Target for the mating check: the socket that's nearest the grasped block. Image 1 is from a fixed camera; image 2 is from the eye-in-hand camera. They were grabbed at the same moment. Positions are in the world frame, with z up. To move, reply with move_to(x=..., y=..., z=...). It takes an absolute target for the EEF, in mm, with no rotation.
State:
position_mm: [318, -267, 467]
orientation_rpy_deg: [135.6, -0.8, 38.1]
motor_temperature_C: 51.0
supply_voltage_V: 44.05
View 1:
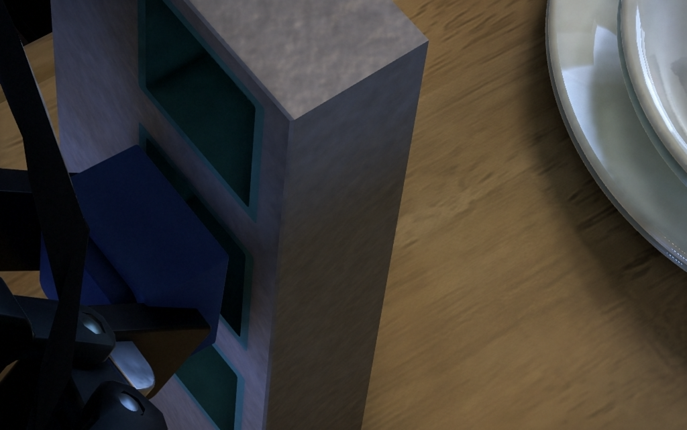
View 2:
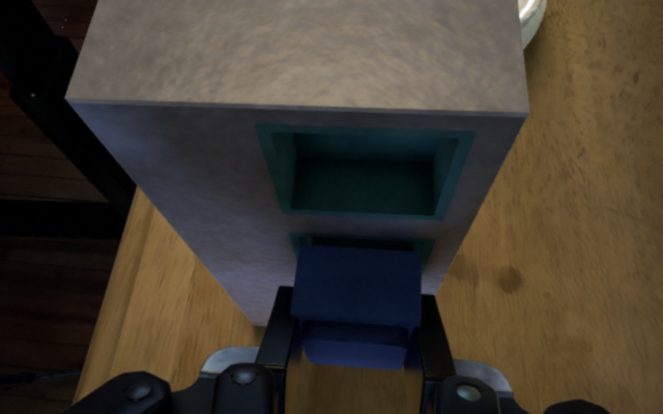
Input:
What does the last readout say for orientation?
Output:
[135.6, -0.8, 38.1]

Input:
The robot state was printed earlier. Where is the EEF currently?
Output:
[318, -267, 467]
